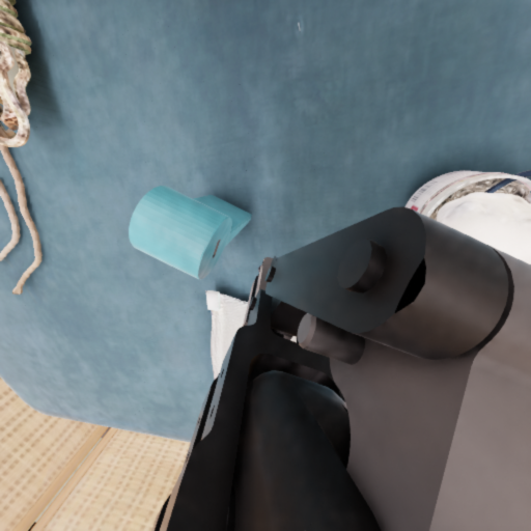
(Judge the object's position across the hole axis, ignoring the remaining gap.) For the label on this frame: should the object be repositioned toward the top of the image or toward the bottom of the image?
Bottom
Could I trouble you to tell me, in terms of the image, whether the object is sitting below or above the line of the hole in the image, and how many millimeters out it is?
Above, 1.1 mm
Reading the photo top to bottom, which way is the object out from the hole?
Toward the top
